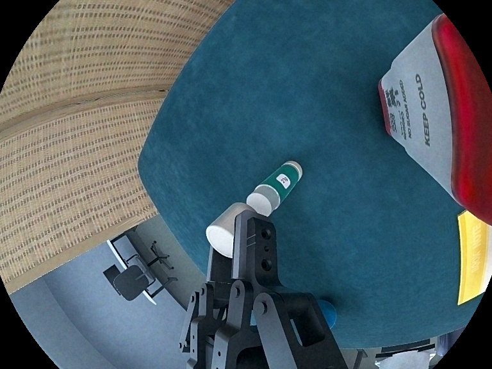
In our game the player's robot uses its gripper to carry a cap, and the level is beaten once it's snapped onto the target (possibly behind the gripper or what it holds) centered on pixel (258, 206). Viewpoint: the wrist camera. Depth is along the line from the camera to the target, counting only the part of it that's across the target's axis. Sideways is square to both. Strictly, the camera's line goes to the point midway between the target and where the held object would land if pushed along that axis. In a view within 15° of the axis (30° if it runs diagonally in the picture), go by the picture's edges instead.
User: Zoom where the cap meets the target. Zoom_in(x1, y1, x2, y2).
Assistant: zoom_in(190, 170, 290, 270)
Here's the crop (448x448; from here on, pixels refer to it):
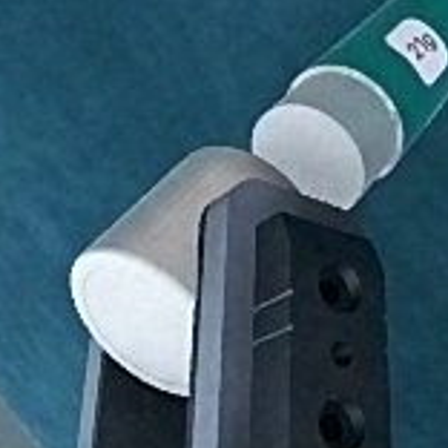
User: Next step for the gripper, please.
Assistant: Swing the cap's rear end 3 degrees up in the image, pivoting on its leading end. Move the cap 0.6 mm down in the image and 2.9 mm farther from the camera. Then slide it straight on.
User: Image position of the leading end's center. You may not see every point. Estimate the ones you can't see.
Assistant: (244,217)
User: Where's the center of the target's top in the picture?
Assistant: (305,162)
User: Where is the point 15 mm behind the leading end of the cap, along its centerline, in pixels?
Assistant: (189,278)
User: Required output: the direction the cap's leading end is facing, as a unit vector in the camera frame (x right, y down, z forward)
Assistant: [0.50, -0.44, 0.75]
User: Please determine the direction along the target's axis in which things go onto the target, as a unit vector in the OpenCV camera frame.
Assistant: [0.53, -0.38, 0.76]
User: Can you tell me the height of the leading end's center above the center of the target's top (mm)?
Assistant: 21.4
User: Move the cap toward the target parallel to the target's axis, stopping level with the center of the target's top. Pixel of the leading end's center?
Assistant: (312,151)
